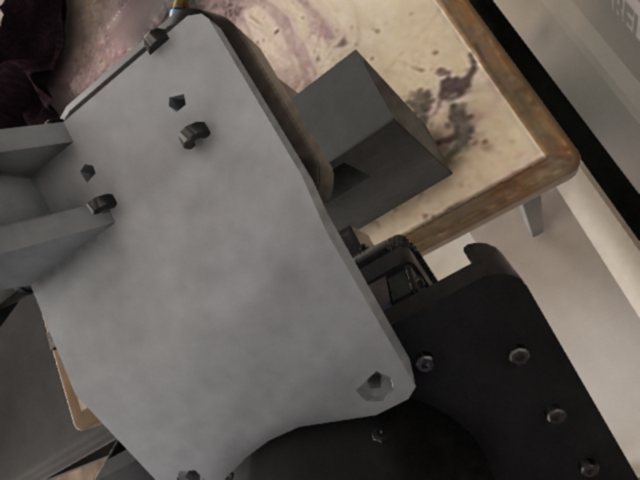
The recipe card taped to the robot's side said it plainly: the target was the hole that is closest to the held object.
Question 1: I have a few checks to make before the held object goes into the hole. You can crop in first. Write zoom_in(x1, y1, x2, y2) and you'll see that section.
zoom_in(230, 100, 420, 290)
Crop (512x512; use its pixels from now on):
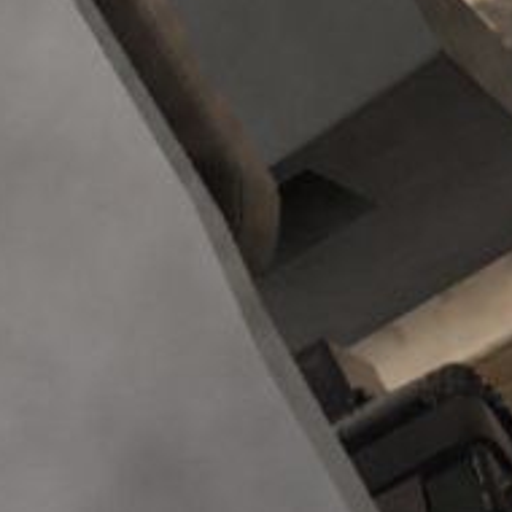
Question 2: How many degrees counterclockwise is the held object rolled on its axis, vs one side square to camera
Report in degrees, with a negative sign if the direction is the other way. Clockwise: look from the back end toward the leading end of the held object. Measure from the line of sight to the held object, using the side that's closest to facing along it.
+13.9
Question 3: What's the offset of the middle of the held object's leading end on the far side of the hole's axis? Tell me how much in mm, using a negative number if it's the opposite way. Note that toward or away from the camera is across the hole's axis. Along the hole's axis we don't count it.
+2.6
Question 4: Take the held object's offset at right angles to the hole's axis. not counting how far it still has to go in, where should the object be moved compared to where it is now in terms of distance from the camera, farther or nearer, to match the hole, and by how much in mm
nearer, 2.6 mm
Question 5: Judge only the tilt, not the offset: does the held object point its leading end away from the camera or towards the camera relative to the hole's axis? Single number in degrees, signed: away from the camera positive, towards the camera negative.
-0.1
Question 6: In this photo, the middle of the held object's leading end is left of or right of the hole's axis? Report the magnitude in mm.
Left, 9.9 mm
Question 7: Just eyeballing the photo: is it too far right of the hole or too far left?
It's too far left.
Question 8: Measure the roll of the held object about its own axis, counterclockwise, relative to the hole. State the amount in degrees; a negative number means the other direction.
-7.7
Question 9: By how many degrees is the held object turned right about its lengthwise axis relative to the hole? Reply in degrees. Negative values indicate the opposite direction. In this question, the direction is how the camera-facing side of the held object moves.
+7.7
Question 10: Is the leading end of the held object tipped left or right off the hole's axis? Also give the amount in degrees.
Left, 0.4°
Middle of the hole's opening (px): [277, 231]
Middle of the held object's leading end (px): [281, 387]
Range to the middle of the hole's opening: 20.0 cm
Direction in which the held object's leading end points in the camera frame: [-0.40, -0.87, 0.27]
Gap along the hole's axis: 22.7 mm
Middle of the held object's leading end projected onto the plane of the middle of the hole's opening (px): [223, 263]
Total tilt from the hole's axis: 0.4°
